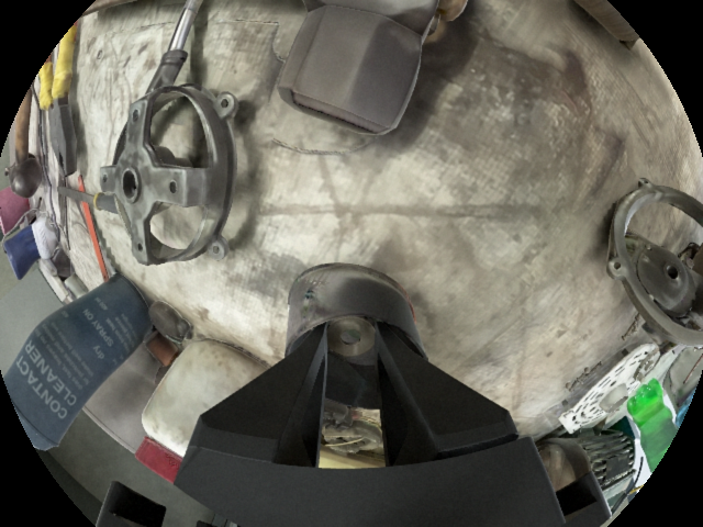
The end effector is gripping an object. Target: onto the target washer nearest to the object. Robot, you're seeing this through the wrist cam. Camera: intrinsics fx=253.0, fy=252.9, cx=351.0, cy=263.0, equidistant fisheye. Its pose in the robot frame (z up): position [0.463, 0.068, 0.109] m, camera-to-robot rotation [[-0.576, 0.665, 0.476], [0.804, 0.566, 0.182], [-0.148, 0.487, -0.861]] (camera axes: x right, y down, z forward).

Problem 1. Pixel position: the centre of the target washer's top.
[365, 324]
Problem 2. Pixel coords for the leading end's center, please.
[350, 335]
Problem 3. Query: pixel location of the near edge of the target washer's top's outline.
[368, 306]
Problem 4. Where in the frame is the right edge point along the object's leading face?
[375, 337]
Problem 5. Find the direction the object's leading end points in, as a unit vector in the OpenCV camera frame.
[-0.02, -0.37, 0.93]
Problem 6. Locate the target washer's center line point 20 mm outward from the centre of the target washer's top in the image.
[360, 351]
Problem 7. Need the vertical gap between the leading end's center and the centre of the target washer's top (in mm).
21.4 mm
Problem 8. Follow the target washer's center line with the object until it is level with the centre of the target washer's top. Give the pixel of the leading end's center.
[356, 306]
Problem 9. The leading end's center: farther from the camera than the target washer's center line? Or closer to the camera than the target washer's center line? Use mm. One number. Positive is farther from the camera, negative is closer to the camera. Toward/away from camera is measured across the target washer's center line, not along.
-12.0
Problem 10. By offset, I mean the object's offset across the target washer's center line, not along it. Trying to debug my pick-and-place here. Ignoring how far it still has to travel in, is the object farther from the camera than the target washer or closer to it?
Closer
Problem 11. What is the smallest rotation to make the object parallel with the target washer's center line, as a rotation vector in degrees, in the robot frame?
[3, 12, 0]
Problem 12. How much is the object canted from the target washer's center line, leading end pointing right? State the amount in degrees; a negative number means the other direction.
-8.6
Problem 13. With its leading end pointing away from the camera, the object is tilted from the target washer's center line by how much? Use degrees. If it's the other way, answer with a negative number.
8.7
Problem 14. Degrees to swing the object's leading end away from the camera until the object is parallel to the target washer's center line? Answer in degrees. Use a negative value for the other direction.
-8.7
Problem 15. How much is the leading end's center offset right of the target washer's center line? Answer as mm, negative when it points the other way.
-6.2
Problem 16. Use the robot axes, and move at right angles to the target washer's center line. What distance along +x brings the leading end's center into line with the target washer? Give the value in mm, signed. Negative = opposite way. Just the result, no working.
7.4
